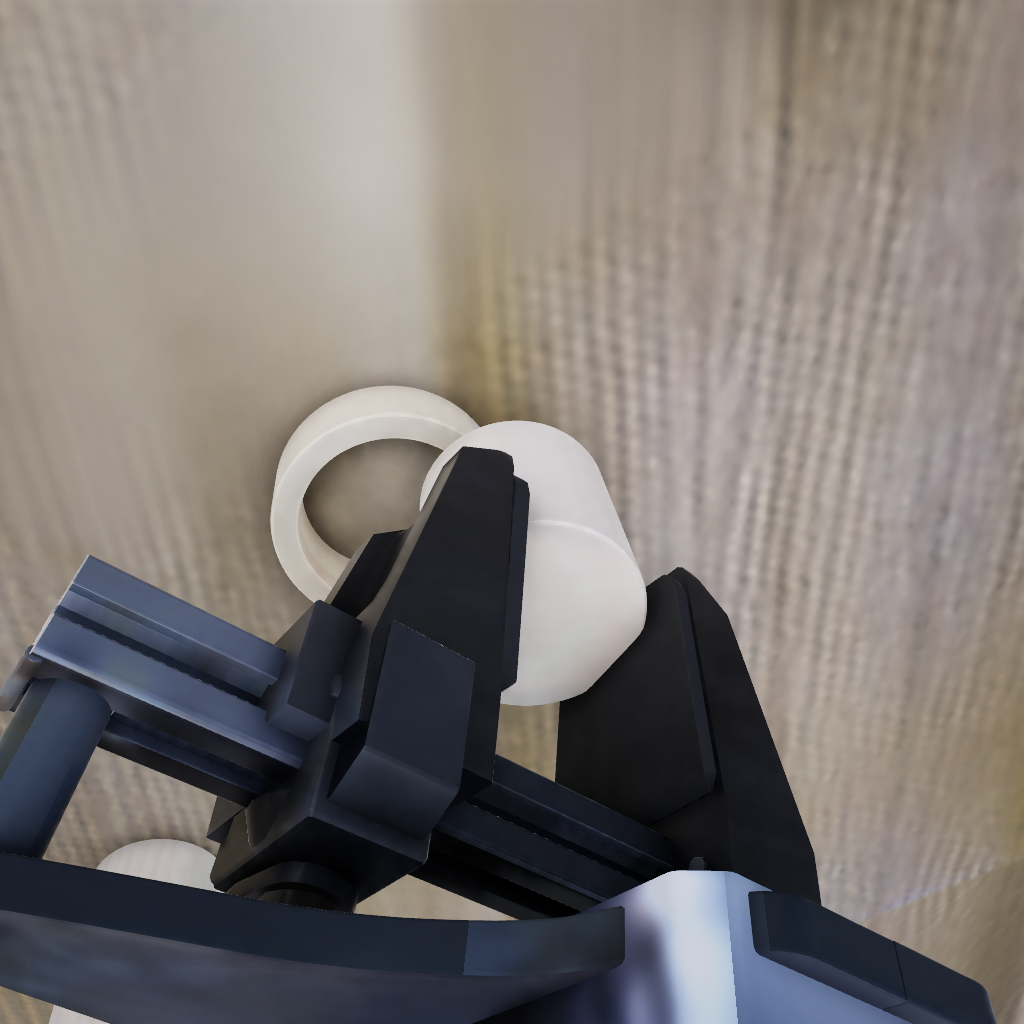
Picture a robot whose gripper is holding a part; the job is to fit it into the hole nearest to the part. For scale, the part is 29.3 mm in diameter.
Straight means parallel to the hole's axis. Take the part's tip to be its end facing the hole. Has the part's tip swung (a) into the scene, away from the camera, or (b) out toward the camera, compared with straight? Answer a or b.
b

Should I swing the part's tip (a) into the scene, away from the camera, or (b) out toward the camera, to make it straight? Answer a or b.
a

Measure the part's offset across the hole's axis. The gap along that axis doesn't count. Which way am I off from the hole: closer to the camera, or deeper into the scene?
Closer to the camera.

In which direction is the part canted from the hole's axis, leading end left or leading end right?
Right

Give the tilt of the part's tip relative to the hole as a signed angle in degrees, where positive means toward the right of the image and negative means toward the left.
+4°
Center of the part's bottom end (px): [513, 505]
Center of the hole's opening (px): [394, 526]
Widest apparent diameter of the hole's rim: 190 px
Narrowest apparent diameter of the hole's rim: 167 px
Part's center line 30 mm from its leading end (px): [535, 616]
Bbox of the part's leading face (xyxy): [419, 419, 604, 583]
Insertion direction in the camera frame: [-0.16, -0.44, 0.88]
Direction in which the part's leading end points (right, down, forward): [-0.10, -0.48, 0.87]
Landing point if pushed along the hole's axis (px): [498, 467]
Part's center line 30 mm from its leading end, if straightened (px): [551, 607]
